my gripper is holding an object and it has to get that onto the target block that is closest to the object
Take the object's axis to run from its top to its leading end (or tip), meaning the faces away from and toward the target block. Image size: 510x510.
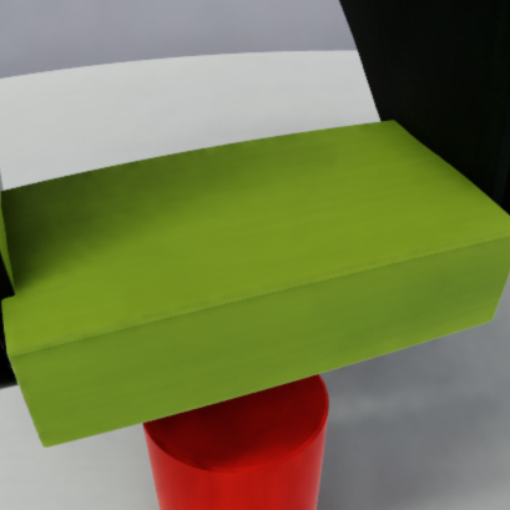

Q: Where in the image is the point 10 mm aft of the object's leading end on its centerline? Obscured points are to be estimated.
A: (251, 226)
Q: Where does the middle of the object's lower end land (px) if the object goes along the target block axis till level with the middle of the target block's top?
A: (251, 400)
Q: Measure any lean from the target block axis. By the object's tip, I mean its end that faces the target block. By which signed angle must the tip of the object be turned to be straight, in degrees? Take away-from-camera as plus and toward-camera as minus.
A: -5.8°
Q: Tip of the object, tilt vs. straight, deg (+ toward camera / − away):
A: -5.8°
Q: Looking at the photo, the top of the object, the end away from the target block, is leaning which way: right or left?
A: right
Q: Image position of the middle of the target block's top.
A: (234, 396)
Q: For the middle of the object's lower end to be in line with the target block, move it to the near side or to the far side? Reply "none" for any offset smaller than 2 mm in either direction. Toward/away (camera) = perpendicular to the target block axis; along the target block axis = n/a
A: none
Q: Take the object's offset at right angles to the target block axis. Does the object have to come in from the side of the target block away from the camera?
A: No
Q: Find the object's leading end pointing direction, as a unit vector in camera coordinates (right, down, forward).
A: [0.05, 0.71, 0.70]
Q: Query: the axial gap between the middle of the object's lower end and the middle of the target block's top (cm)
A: 1.58
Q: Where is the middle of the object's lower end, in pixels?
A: (249, 300)
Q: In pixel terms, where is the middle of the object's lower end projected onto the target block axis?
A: (229, 296)
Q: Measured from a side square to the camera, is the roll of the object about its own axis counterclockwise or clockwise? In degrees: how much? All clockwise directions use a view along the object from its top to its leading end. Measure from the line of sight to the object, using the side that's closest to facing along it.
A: 22.3° counterclockwise
